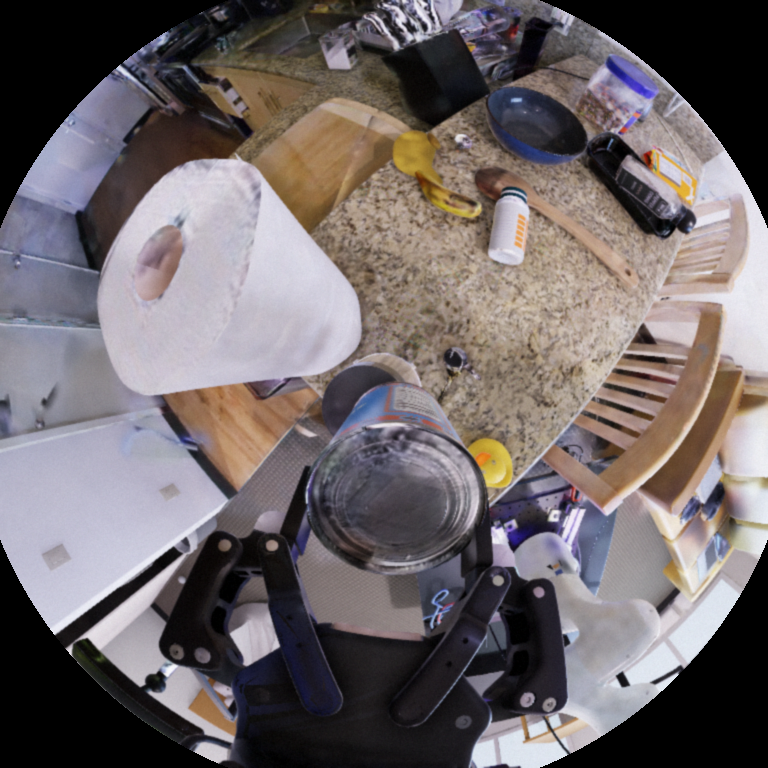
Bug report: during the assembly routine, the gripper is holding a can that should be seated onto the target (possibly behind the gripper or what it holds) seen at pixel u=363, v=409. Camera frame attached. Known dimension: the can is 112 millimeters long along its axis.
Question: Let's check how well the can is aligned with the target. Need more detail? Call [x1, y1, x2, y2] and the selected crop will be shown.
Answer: [300, 310, 590, 600]
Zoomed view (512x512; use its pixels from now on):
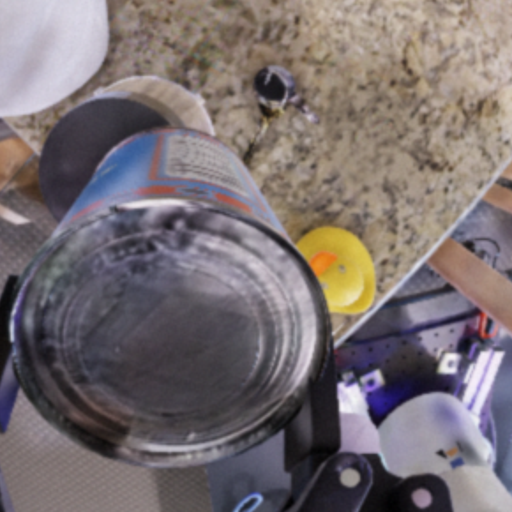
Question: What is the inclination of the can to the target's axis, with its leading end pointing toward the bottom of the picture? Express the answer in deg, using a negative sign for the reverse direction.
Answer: -4
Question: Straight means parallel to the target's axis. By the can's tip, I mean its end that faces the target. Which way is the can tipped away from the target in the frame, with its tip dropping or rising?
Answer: rising
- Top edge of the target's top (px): (111, 97)
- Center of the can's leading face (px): (172, 212)
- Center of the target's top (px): (111, 176)
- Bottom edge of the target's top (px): (112, 251)
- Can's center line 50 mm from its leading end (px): (171, 255)
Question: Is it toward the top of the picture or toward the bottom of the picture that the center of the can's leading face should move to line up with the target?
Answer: Up
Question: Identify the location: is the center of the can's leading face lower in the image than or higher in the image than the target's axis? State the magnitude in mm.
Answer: Lower, 13 mm
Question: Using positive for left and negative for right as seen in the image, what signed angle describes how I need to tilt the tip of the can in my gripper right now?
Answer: -3°
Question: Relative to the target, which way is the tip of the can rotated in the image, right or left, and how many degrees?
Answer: Left, 3 degrees
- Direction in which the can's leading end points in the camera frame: [0.05, -0.14, 0.99]
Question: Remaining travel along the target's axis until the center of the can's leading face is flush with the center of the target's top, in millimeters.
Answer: Hard to tell from nearly end-on: probably 10 to 34 mm. A side view would help.
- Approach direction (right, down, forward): [0.11, -0.07, 0.99]
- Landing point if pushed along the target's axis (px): (174, 205)
